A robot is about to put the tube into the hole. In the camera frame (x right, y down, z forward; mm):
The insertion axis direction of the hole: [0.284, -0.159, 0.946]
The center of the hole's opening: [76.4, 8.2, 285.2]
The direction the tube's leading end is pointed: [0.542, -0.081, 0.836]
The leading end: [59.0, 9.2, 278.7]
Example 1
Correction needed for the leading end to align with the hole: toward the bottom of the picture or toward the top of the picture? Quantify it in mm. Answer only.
0 mm
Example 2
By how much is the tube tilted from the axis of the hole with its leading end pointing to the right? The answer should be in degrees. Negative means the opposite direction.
16.4
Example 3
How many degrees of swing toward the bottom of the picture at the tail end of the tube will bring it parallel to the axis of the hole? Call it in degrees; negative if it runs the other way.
3.4
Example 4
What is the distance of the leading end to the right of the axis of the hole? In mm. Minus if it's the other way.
-15
